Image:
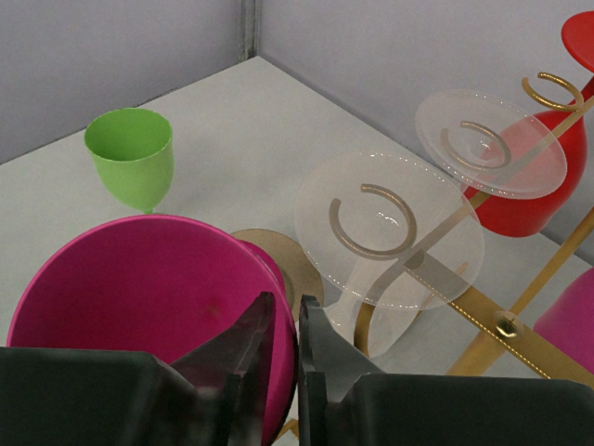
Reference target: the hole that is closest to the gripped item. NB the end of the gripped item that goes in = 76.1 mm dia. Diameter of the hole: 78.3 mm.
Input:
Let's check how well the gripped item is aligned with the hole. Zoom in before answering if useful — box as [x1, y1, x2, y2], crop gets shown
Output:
[100, 140, 350, 390]
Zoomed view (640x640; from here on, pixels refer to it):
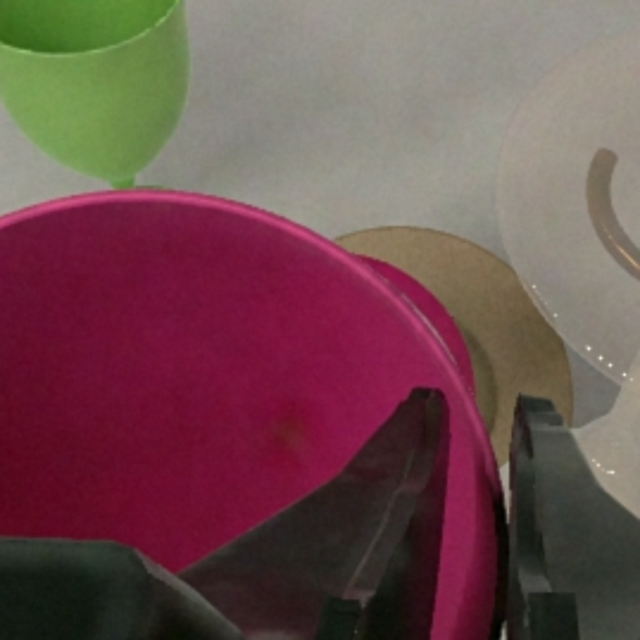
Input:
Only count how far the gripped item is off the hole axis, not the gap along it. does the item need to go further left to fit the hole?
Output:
no
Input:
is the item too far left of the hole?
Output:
yes
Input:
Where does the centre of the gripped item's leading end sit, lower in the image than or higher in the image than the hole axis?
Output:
higher
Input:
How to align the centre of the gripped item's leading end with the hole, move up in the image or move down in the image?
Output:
down
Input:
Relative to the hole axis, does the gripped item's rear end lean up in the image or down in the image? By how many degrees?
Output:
down, 2°
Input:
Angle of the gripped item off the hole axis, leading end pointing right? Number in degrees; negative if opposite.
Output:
-1
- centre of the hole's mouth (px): [397, 401]
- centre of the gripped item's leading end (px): [328, 398]
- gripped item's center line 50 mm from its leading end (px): [297, 423]
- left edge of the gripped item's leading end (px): [181, 398]
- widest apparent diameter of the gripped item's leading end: 297 px
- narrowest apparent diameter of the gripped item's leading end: 291 px
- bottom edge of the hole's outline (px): [396, 503]
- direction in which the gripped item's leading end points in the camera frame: [-0.02, 0.06, 1.00]
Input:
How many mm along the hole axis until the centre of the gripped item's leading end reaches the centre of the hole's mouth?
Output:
Hard to tell from nearly end-on: about 125 to 171 mm. A side view would help.
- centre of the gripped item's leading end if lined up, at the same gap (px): [349, 447]
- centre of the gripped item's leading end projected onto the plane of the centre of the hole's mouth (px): [383, 368]
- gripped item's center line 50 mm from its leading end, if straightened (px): [294, 416]
